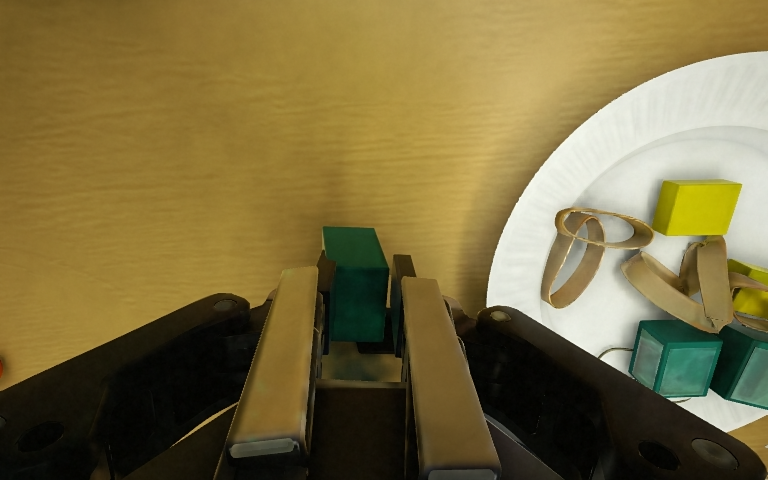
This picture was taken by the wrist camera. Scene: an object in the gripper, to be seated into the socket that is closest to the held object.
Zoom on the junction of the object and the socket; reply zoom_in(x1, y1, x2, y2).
zoom_in(230, 150, 440, 360)
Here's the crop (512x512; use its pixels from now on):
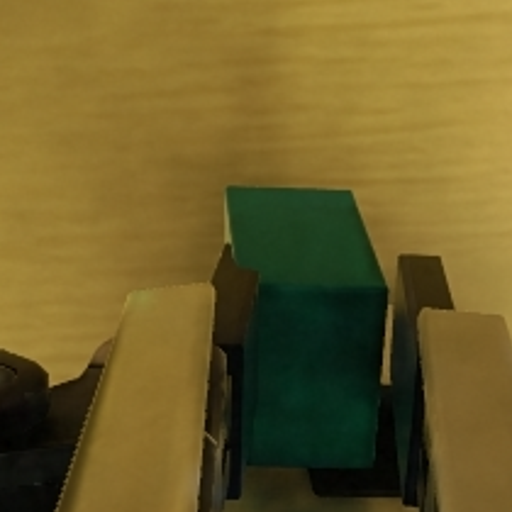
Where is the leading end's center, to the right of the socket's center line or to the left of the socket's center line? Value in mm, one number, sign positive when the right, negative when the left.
-13.8
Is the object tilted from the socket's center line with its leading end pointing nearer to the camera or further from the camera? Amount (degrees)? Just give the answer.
10° further
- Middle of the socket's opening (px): (373, 434)
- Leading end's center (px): (294, 405)
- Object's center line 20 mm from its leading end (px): (294, 310)
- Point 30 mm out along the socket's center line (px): (381, 277)
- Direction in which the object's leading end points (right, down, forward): [-0.04, 0.87, 0.49]
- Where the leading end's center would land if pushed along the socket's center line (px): (293, 432)
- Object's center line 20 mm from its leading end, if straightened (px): (296, 299)
